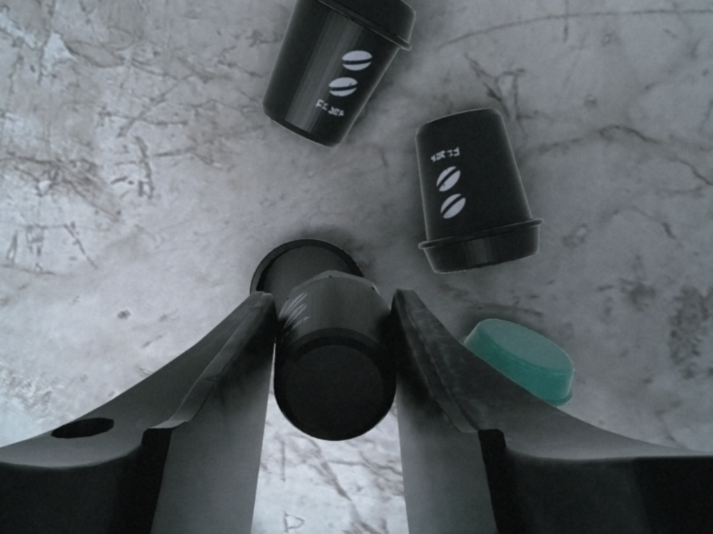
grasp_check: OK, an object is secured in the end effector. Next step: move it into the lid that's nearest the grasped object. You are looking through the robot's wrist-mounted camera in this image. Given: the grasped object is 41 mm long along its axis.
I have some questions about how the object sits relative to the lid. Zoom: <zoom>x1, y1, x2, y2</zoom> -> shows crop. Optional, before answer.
<zoom>200, 200, 450, 450</zoom>
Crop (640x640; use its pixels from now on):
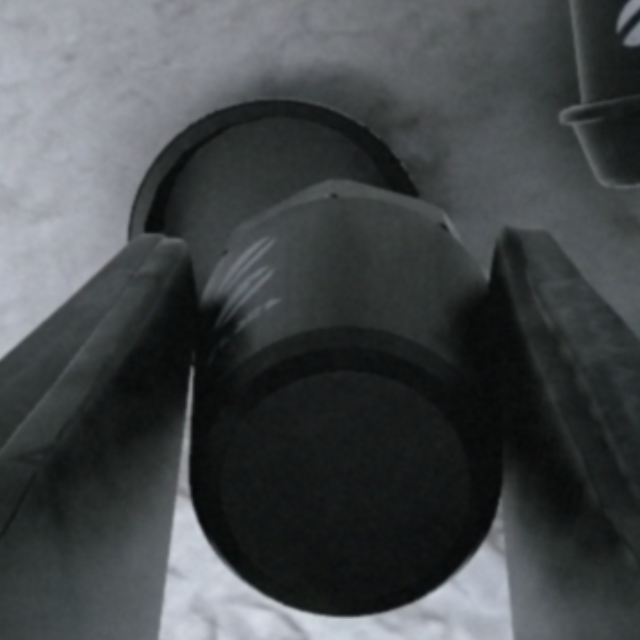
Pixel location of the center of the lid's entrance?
[278, 249]
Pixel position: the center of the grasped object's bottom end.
[348, 317]
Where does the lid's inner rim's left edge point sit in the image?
[143, 249]
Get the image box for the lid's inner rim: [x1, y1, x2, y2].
[144, 117, 411, 375]
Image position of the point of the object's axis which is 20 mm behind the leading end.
[347, 388]
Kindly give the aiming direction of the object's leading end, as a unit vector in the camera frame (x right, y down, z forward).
[-0.03, -0.24, 0.97]
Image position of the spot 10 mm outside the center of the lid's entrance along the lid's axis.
[273, 270]
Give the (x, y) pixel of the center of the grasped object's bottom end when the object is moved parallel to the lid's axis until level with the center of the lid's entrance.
[351, 258]
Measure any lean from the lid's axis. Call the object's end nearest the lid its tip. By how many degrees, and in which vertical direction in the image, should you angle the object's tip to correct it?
3° down
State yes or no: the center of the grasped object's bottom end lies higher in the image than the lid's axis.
no
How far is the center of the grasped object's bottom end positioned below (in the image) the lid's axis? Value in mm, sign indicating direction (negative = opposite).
+1.2
